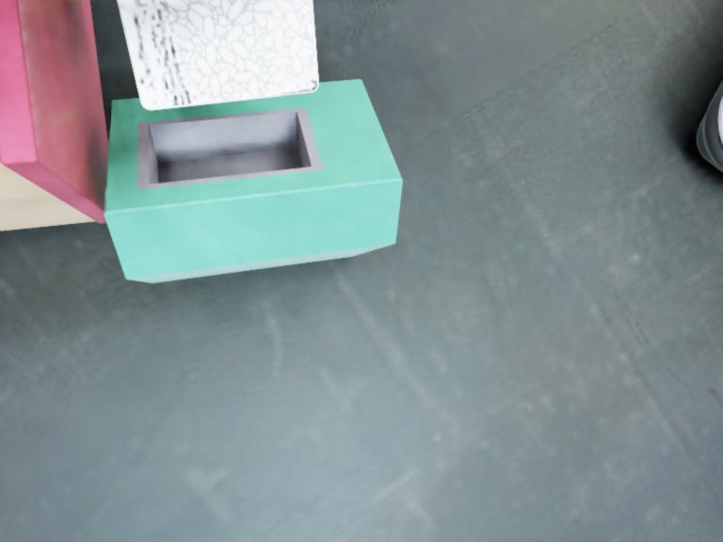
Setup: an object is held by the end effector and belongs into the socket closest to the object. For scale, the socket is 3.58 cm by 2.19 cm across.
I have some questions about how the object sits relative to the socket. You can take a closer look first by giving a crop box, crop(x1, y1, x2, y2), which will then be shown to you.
crop(80, 0, 460, 380)
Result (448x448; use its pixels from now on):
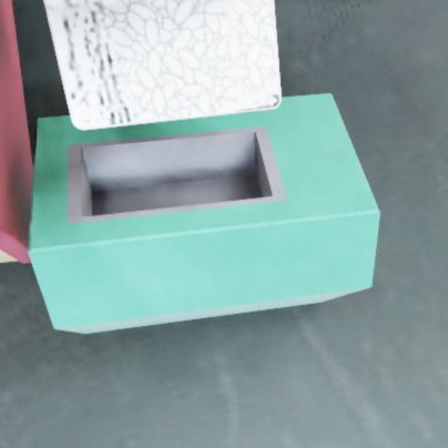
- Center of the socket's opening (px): (174, 171)
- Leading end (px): (177, 107)
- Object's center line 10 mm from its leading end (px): (168, 49)
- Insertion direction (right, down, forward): [-0.04, 0.67, 0.74]
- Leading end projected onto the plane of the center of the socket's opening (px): (186, 181)
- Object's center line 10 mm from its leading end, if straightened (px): (171, 56)
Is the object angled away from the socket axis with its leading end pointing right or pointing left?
Right
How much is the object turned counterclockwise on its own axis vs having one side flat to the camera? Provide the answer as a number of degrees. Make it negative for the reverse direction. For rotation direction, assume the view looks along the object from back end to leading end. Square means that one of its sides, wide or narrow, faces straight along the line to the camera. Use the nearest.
1
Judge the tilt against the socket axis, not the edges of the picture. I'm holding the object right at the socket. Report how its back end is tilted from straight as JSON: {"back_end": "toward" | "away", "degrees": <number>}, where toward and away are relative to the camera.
{"back_end": "away", "degrees": 21}
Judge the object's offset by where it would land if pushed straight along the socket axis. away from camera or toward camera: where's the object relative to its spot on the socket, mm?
toward camera, 3.6 mm
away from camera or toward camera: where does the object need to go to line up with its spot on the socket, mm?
away from camera, 3.6 mm
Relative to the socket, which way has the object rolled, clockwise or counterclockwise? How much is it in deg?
1 degree counterclockwise
